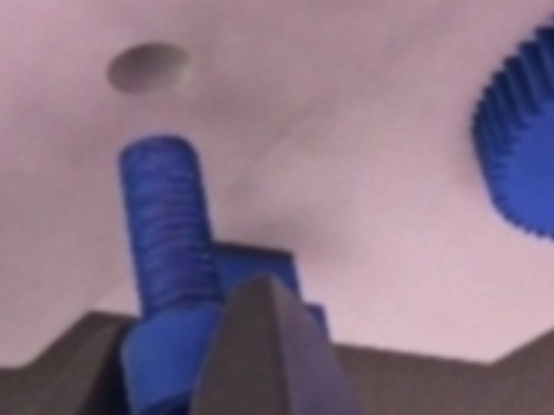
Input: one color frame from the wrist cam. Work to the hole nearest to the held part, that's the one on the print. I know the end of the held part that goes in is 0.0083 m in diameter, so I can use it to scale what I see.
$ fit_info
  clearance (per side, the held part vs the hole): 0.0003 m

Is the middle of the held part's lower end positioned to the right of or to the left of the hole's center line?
left
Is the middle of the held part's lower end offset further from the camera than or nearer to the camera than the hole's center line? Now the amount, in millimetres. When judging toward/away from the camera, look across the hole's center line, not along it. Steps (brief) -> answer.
Leading end at [157, 156], hole at [150, 70]
Gap along the axis ≈ 9.1 mm
Pushed straight in, it lands at [145, 85]
Its miss has a component of 13.0 px further from the camera
Scale that way ≈ 5.5 px/mm
Offset = 13.0 / 5.5 = 2.4 mm
Answer: 2.4 mm further
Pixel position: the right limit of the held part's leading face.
[197, 149]
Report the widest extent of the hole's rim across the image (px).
85
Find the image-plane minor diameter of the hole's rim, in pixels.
50
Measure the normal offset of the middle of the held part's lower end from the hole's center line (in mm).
2.5
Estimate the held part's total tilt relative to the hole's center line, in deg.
1
